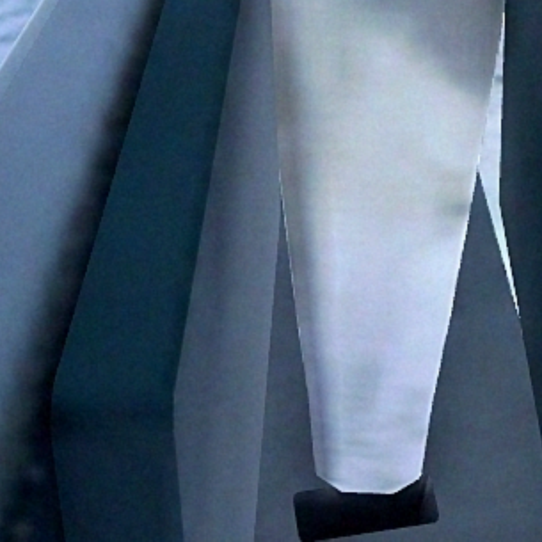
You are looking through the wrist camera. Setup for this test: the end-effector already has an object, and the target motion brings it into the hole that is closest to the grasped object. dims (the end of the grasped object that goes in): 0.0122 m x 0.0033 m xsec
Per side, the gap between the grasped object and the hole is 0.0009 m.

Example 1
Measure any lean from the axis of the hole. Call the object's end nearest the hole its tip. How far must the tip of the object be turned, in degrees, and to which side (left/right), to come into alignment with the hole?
3 degrees, left

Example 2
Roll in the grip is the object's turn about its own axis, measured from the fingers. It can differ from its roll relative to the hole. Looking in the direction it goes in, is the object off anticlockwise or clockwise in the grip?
clockwise

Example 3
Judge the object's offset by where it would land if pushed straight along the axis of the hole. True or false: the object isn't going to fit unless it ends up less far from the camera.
False

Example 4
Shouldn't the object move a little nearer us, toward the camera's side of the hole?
No

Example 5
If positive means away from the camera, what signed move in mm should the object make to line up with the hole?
+1.7 mm

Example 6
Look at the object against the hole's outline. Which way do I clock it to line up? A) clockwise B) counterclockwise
B

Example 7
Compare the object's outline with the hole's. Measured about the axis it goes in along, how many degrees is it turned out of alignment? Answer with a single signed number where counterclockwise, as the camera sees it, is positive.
-12 degrees
